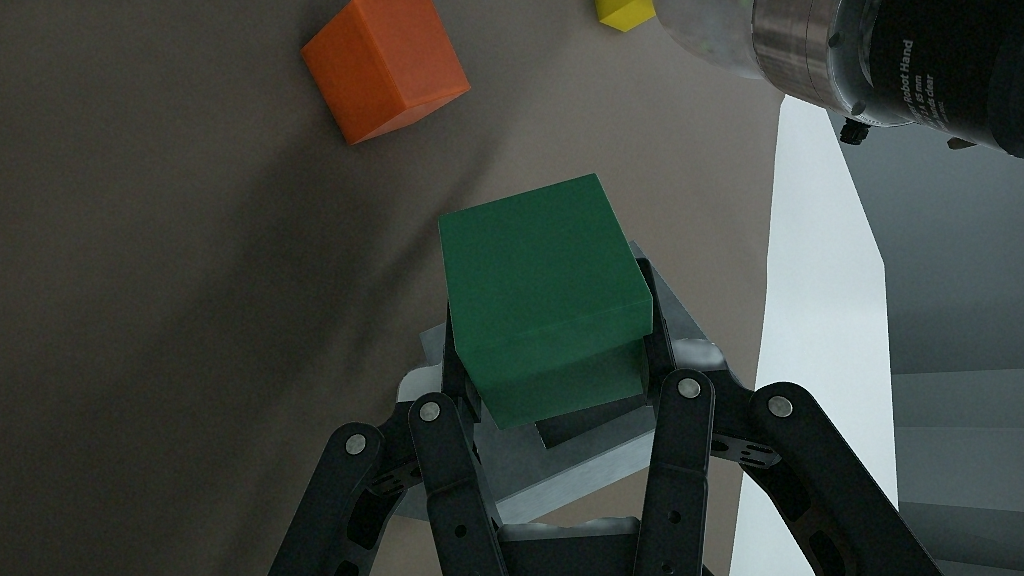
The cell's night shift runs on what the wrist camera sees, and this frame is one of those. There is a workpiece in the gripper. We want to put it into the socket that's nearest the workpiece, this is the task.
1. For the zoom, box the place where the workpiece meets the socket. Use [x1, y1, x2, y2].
[380, 160, 780, 560]
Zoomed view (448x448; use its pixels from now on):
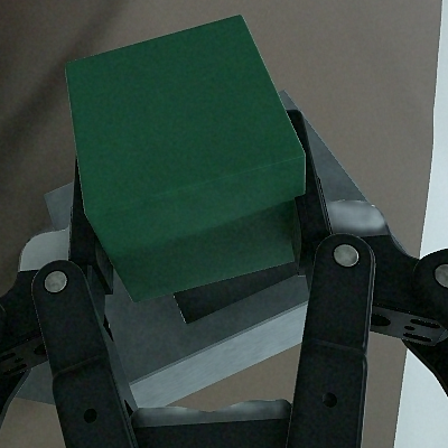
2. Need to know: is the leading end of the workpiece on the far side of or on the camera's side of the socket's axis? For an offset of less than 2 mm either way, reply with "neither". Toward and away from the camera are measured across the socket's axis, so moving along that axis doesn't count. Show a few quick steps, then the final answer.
Leading end at (197, 209), socket at (225, 227)
Gap along the axis ≈ 27.2 mm
Pushed straight in, it lands at (209, 250)
Its miss has a component of 18.3 px towards the camera
Scale that way ≈ 2.68 px/mm
Offset = 18.3 / 2.68 = 6.8 mm
Answer: camera's side
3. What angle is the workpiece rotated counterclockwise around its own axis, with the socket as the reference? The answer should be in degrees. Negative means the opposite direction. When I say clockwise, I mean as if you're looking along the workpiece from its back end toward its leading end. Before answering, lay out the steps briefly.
Across its leading end, its midline runs from (119, 230) to (276, 188)
Matched to the socket, that would run from (122, 241) to (271, 177)
So it's rolled about 10° clockwise
Answer: -10
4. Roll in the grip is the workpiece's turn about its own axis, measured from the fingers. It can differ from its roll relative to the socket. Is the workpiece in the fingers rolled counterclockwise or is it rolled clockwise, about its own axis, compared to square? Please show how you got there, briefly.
Across its leading end, its midline runs from (119, 230) to (276, 188)
Square in the fingers, that would run from (118, 219) to (279, 199)
So it's rolled about 9° counterclockwise
Answer: counterclockwise
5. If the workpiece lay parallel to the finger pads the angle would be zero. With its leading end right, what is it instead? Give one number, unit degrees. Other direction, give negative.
3
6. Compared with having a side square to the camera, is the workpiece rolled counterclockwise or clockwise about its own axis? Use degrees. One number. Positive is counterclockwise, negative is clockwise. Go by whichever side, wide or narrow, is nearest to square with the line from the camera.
1
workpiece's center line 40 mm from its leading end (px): (176, 124)
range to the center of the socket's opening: 20.6 cm
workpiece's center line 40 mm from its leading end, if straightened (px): (174, 127)
